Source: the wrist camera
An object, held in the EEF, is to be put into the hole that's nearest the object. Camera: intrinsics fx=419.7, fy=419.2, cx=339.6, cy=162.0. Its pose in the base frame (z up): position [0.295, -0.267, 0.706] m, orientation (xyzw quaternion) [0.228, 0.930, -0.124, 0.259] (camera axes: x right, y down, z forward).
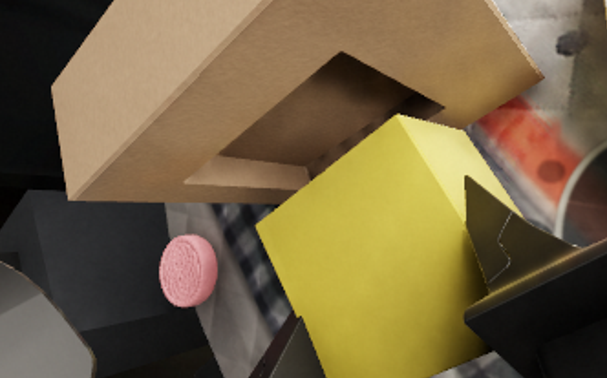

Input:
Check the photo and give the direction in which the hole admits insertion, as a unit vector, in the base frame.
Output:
[0.00, -1.00, 0.00]
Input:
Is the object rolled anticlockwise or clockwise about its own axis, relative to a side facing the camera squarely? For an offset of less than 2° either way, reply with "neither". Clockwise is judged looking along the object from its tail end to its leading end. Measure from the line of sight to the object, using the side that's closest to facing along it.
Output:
Anticlockwise
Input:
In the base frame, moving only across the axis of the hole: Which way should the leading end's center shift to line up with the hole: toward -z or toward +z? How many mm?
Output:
22.6 mm +z
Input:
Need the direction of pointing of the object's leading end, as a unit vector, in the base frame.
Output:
[0.07, -0.99, 0.09]
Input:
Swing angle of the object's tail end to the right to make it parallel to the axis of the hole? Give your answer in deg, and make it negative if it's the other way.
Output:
-6
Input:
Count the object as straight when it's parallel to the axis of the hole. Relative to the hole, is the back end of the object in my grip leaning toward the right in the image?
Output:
Yes
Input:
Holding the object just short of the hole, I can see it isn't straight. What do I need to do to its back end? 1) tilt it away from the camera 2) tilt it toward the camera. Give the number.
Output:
2
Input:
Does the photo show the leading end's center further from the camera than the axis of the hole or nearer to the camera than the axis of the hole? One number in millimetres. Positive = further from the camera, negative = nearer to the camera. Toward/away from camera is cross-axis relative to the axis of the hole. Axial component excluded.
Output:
21.1
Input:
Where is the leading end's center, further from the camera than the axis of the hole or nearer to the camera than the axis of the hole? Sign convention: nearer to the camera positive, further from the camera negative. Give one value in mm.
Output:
-21.1
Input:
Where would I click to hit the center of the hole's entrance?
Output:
(325, 142)
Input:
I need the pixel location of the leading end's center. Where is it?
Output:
(367, 173)
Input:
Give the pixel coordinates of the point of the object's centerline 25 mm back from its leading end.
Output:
(405, 238)
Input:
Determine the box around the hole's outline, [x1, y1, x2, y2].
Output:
[181, 50, 446, 191]
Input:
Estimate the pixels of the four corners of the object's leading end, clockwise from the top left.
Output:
(253, 225), (396, 112), (463, 129), (350, 209)
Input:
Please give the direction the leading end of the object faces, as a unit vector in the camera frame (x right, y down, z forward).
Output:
[-0.47, -0.83, 0.30]
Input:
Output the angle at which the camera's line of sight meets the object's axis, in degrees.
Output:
76
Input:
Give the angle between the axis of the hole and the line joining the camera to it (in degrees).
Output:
66
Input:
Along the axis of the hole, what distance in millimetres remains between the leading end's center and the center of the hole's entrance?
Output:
7.6 mm
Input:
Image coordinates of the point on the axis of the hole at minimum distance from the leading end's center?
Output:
(334, 164)
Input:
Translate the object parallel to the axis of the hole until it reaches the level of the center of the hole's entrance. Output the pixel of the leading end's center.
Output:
(359, 154)
